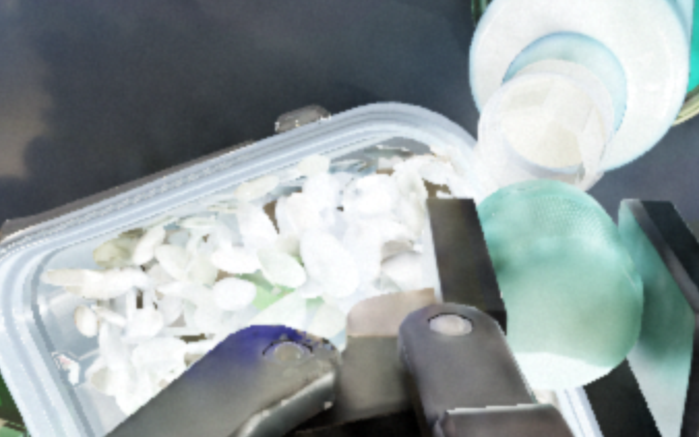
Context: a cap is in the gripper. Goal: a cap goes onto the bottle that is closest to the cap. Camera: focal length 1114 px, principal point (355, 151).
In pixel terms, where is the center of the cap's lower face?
(534, 251)
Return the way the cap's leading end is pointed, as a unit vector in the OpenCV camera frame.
[-0.01, -0.37, 0.93]
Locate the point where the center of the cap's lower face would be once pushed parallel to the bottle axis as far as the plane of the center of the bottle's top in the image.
(547, 217)
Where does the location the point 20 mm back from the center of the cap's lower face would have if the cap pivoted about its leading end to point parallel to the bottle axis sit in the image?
(514, 305)
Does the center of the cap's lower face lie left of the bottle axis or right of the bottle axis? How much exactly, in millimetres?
Right, 6 mm
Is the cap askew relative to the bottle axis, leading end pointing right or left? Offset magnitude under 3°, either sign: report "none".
Left
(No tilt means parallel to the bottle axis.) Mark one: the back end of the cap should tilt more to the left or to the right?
left
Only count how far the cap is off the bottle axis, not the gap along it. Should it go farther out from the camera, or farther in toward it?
Farther in toward the camera, 8 mm.
